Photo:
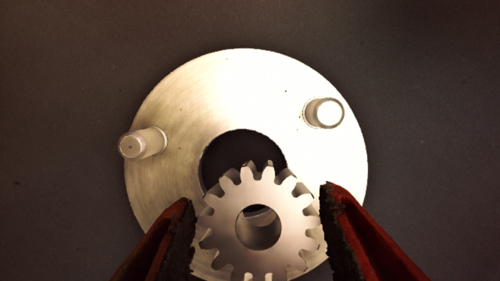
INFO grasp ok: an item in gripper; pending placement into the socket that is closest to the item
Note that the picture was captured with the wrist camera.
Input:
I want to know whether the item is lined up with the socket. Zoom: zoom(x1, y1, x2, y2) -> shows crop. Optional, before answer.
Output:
zoom(150, 41, 390, 281)
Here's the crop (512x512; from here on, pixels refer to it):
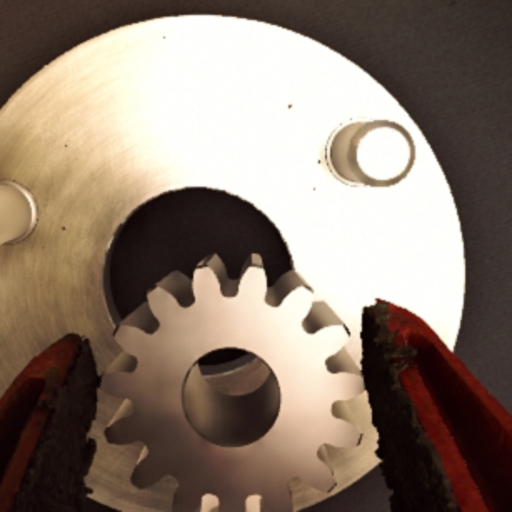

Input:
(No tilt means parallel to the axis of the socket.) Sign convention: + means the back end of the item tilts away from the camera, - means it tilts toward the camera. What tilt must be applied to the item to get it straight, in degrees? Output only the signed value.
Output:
+6.8

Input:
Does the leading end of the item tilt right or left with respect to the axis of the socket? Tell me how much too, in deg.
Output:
1.4° right

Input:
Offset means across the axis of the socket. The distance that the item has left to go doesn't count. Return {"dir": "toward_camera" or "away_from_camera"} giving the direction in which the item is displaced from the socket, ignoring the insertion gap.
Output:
{"dir": "away_from_camera"}

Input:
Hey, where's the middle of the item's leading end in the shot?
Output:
x=235, y=357

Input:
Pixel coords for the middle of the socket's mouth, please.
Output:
x=197, y=284

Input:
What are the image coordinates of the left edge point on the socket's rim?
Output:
x=103, y=264

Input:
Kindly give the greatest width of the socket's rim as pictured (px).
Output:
193

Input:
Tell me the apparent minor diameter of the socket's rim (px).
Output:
187

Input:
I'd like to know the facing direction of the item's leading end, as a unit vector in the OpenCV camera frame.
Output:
[0.06, 0.00, 1.00]

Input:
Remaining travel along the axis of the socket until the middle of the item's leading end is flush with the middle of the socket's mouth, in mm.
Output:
Can't tell exactly from nearly end-on: about 33 to 49 mm. A look from the side would help.

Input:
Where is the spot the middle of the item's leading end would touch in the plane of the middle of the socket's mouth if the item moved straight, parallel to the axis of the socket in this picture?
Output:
x=238, y=306

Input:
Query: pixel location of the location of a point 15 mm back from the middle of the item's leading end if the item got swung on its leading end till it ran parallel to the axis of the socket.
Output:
x=232, y=389

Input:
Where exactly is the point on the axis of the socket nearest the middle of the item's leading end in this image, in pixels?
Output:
x=181, y=327
